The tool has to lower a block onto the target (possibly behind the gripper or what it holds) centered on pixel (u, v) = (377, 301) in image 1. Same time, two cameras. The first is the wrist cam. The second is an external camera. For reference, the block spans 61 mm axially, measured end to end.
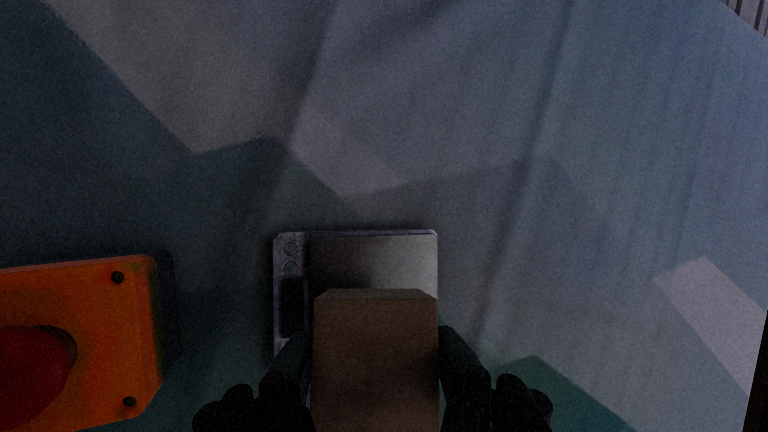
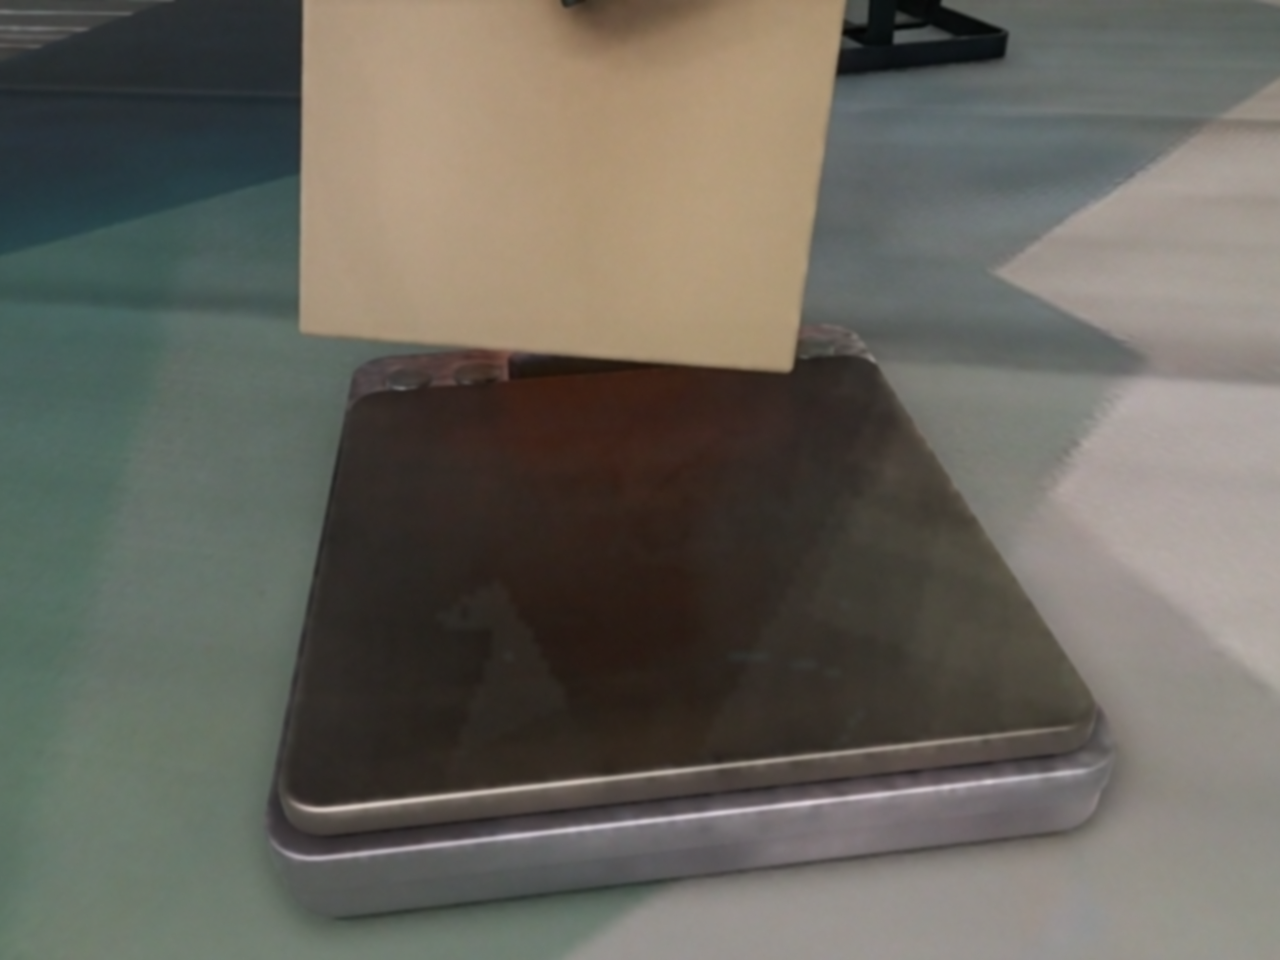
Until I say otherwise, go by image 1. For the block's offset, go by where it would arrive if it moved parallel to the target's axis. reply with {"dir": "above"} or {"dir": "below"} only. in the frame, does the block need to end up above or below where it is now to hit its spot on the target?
{"dir": "above"}

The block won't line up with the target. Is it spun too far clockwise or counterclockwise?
It's spun 2° too far clockwise.

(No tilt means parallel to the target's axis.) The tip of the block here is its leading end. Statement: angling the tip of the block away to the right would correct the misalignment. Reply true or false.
false

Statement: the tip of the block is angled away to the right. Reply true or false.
true

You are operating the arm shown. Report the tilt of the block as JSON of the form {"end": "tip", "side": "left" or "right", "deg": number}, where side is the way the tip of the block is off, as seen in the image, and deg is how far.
{"end": "tip", "side": "right", "deg": 15}

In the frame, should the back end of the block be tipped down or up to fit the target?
down

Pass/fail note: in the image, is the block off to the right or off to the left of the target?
Off to the left

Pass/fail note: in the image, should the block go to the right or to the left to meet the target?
To the right

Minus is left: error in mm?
-11.2 mm
